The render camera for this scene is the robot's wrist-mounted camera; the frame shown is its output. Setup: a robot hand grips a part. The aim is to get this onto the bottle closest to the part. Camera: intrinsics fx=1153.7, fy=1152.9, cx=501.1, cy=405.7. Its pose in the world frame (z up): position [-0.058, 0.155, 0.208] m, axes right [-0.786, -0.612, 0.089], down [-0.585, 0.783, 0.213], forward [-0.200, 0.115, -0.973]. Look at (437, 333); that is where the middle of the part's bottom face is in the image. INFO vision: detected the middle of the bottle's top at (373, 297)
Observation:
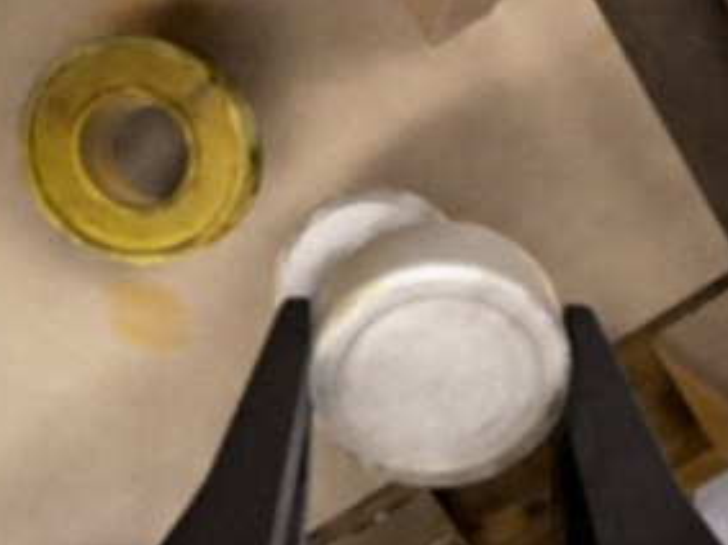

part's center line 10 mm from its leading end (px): (439, 377)
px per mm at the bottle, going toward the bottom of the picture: 7.5
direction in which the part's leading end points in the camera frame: [-0.07, -0.58, 0.81]
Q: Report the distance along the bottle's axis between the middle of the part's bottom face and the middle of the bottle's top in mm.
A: Unclear from nearly end-on: about 0 to 15 mm. A look from the side would help.
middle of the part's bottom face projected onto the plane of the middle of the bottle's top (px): (434, 324)
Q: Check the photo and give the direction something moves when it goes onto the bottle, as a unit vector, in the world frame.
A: [0.00, 0.00, -1.00]
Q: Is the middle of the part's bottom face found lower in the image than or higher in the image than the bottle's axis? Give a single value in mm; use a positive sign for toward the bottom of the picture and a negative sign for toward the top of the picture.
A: 3.7
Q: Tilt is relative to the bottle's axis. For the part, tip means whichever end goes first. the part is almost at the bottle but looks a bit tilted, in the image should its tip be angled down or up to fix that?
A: its tip should be angled down.
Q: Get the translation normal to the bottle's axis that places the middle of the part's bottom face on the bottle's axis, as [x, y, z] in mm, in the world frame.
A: [8.7, 2.1, 0.0]
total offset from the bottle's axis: 9.0 mm
